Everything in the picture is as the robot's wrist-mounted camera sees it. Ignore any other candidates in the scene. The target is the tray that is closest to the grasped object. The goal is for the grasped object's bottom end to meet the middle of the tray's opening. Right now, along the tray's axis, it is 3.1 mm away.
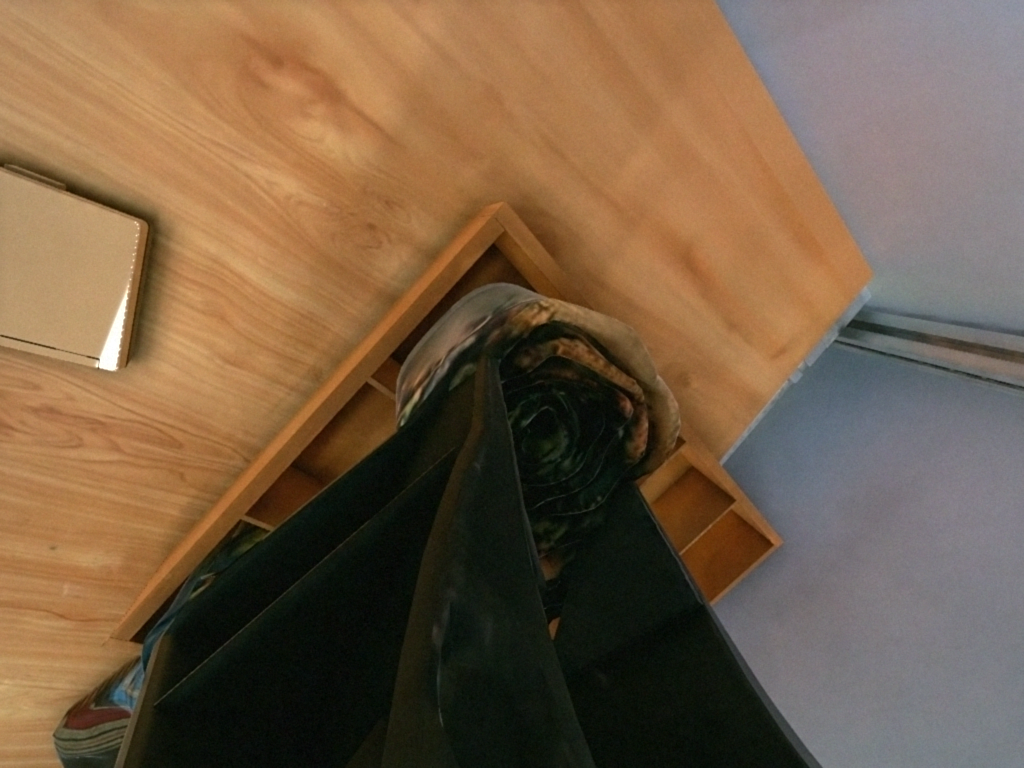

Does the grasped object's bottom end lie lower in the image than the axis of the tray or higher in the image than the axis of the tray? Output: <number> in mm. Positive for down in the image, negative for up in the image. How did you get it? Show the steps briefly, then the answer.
Leading end at [499, 384], tray at [503, 366]
Gap along the axis ≈ 3.1 mm
Pushed straight in, it lands at [497, 381]
Its miss has a component of 14.7 px down in the image
Scale that way ≈ 2.02 px/mm
Offset = 14.7 / 2.02 = 7.3 mm
Answer: 7.3
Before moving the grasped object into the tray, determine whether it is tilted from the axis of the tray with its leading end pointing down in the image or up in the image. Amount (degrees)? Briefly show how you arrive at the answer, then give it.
Leading end at [499, 384]
50 mm back along its center line: [537, 439]
If it were straight, that would be at [537, 441]
The difference has a component of 2.2 px up in the image
At about 2.59 px/mm, that's 2.2 / 2.59 = 0.8 mm
Its rear end leans asin(0.8 / 50) = 1° that way, so its leading end points down in the image
Answer: down, 1 deg
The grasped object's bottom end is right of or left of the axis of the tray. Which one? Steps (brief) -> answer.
Leading end at [499, 384], tray at [503, 366]
Gap along the axis ≈ 3.1 mm
Pushed straight in, it lands at [497, 381]
Its miss has a component of 6.2 px left
Scale that way ≈ 2.12 px/mm
Offset = 6.2 / 2.12 = 2.9 mm
Answer: left
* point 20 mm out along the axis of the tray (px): [516, 382]
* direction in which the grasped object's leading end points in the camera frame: [-0.29, -0.36, 0.89]
